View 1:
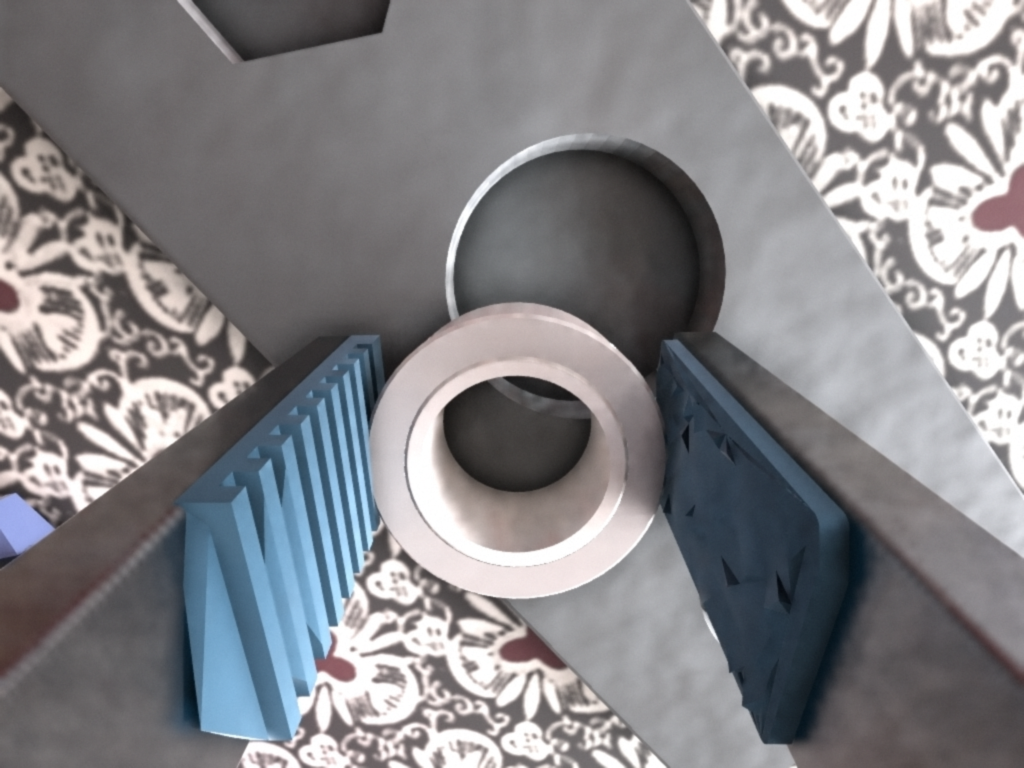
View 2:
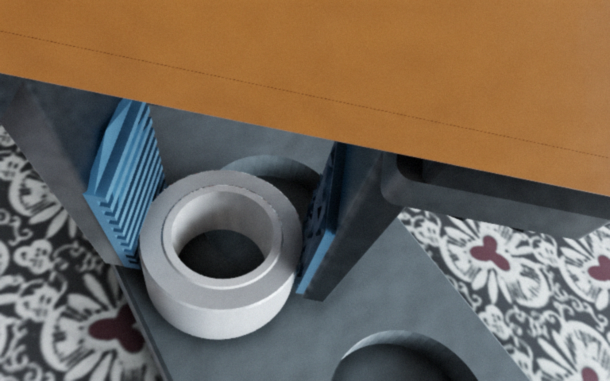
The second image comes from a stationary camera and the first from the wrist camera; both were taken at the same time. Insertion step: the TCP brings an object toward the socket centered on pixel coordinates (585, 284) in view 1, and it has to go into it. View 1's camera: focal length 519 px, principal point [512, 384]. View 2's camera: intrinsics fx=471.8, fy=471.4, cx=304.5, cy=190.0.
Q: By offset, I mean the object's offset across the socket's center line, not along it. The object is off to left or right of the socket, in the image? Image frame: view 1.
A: Left
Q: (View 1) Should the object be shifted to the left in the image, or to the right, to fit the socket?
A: It should be shifted to the right.
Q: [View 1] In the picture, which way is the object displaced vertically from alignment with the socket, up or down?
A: Down
